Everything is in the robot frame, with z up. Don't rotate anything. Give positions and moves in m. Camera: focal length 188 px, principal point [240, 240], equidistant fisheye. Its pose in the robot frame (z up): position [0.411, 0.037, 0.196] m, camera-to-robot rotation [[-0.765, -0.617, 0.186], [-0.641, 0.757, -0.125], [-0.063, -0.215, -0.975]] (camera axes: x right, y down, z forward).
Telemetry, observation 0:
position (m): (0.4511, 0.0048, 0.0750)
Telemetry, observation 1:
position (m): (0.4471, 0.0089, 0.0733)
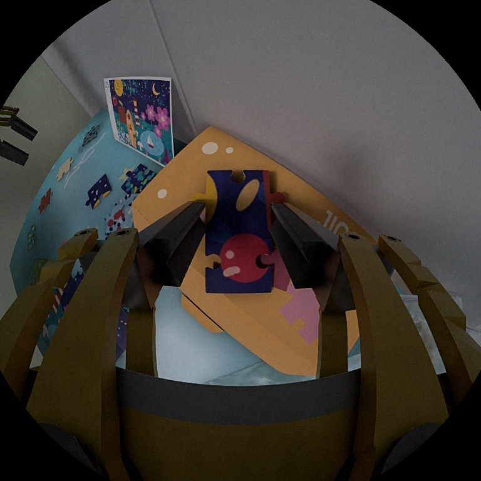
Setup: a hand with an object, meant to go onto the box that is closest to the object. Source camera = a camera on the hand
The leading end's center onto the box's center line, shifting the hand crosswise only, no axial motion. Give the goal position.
(0.4295, -0.0040, 0.0733)
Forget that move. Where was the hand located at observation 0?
(0.4511, 0.0048, 0.0750)
